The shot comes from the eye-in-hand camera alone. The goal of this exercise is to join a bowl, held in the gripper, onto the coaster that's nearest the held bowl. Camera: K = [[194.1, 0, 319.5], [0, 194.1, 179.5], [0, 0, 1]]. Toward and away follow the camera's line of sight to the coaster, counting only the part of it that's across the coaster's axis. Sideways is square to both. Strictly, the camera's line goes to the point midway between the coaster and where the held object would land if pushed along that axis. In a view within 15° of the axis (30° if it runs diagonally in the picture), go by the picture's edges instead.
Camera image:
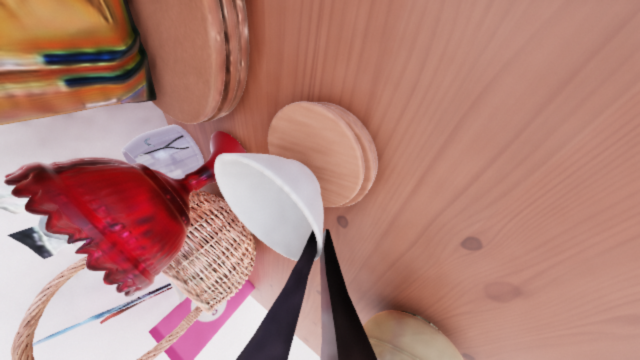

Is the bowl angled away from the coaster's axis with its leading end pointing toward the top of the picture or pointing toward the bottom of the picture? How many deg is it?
Up, 3.0°
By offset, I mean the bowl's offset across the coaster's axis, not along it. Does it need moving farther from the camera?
No.
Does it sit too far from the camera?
Yes.
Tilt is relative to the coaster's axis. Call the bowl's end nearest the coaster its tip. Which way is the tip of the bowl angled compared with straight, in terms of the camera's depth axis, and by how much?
Toward the camera, 3.5°
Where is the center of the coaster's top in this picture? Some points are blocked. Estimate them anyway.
(308, 162)
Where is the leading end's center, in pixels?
(298, 181)
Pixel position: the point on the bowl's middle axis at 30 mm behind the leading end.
(271, 206)
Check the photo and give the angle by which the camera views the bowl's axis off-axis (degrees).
55.3°
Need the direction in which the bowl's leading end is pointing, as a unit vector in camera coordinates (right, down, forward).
[0.53, -0.56, 0.64]
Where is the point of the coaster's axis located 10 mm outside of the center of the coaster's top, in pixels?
(301, 167)
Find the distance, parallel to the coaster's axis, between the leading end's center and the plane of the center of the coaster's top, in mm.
14 mm
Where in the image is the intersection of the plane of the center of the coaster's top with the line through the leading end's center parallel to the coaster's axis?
(308, 173)
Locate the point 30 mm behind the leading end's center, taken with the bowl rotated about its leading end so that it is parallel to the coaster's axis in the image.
(271, 204)
